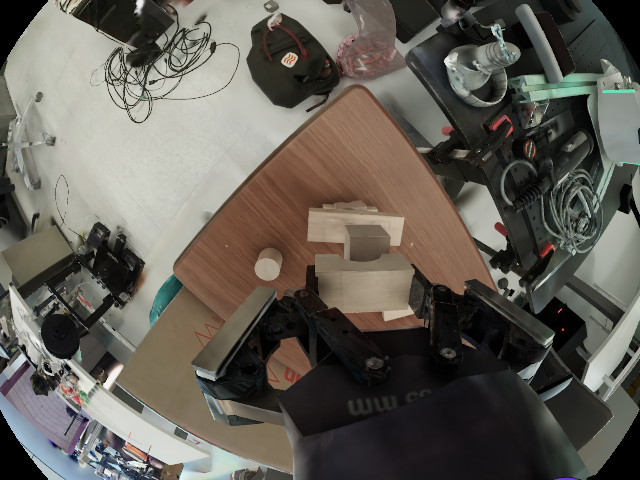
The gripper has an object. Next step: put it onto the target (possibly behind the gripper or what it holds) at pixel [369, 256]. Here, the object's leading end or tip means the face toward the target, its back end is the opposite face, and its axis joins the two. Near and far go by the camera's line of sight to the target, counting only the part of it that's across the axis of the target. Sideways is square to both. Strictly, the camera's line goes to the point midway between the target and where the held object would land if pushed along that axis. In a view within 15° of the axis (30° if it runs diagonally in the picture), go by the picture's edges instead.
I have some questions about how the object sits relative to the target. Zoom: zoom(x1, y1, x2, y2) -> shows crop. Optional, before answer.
zoom(300, 220, 420, 340)
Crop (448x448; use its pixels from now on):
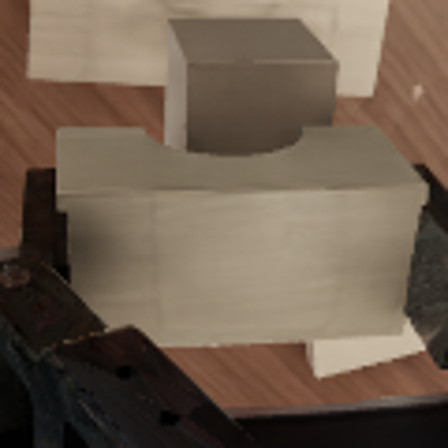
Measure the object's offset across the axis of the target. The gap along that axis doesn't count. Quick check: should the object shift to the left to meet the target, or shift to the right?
It should shift to the right.
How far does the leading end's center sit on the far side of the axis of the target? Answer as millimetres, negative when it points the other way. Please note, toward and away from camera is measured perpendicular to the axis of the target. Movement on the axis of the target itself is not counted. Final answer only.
+6.8
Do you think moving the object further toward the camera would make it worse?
No
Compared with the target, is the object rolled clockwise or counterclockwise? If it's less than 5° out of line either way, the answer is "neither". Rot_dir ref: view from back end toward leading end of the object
neither
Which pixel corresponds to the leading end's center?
(216, 197)
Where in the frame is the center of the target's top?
(260, 137)
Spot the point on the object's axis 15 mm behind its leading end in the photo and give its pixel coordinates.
(230, 233)
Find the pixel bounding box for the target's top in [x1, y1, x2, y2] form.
[180, 60, 341, 210]
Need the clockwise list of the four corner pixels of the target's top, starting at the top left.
(186, 63), (341, 60), (326, 204), (180, 210)
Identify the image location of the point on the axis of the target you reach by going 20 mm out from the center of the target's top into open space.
(285, 185)
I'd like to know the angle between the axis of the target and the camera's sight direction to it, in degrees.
27.5
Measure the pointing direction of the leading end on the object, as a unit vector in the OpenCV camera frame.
[-0.02, -0.29, 0.96]
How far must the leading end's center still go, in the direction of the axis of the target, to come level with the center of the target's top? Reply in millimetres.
2.5 mm
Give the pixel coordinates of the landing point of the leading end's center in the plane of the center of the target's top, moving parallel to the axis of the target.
(214, 191)
